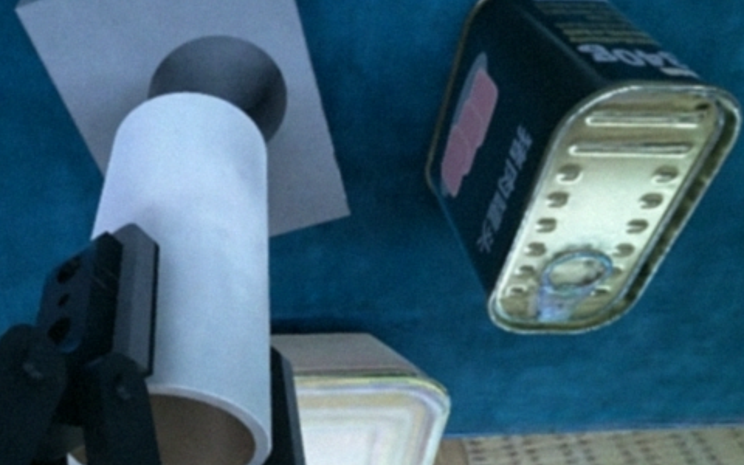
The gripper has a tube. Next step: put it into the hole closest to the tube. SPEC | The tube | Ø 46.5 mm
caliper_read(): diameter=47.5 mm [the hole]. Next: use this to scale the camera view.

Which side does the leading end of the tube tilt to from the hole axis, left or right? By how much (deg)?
Right, 3°

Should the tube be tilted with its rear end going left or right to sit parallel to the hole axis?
Right

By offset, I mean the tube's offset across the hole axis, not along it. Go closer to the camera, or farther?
Closer.

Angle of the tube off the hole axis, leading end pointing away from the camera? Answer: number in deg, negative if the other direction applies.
-7

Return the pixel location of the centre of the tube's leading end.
(190, 158)

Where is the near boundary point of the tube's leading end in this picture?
(187, 91)

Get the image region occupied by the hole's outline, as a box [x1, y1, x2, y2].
[147, 35, 287, 162]

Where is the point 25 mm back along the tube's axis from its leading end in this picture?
(184, 213)

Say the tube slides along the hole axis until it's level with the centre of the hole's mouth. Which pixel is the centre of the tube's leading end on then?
(191, 107)

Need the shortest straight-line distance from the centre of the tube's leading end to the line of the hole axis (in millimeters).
9.2 mm
